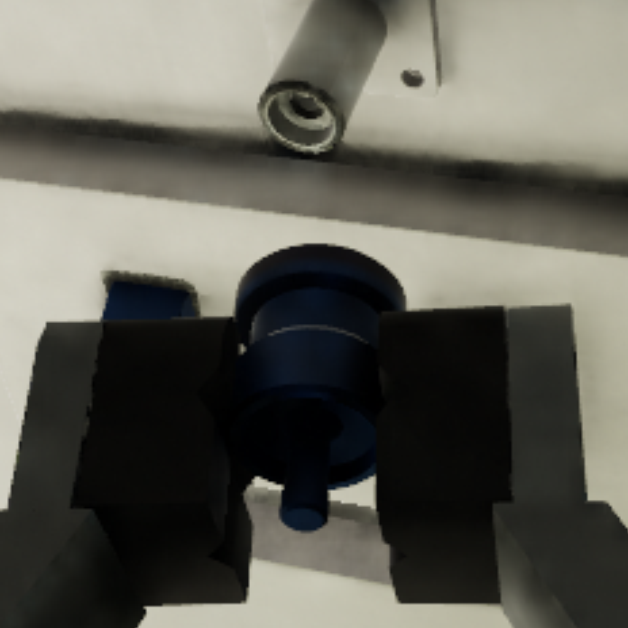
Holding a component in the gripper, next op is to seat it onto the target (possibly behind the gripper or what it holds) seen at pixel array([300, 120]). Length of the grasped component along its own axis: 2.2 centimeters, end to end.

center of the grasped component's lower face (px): (321, 300)
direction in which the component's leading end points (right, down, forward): [0.07, -0.67, 0.74]
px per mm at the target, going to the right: 10.9
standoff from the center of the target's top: 18.5 mm
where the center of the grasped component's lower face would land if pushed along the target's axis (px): (381, 156)
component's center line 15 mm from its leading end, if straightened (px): (264, 438)

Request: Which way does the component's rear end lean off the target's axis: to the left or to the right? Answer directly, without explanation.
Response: right

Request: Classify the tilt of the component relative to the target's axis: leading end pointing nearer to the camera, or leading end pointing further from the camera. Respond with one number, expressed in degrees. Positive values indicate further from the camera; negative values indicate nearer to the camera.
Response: 4.3

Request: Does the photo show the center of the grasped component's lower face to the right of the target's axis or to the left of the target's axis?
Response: right
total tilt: 13.6°
